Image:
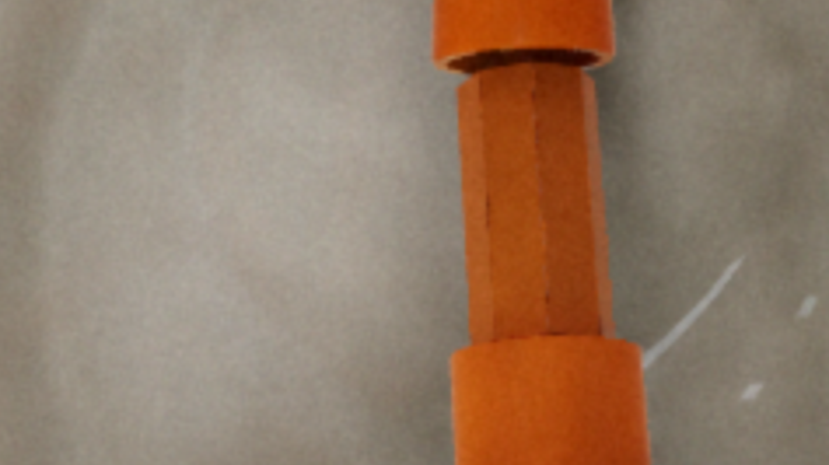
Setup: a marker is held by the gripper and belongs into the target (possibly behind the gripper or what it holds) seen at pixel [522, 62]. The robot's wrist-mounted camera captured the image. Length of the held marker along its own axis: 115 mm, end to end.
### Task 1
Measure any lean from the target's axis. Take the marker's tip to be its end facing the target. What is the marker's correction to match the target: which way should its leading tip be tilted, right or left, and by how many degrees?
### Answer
Right, 2 degrees
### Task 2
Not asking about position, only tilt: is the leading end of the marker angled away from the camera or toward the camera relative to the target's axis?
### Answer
Away
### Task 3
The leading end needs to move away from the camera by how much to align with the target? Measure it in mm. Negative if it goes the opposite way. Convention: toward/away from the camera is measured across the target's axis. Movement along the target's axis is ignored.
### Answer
-2.9
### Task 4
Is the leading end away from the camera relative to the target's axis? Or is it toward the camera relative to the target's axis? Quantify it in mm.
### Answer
2.9 mm away
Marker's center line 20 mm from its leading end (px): [538, 281]
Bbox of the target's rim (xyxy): [446, 48, 601, 74]
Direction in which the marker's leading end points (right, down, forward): [-0.01, -0.96, 0.29]
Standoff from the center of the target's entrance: 1.8 mm
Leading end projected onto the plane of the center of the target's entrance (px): [524, 66]
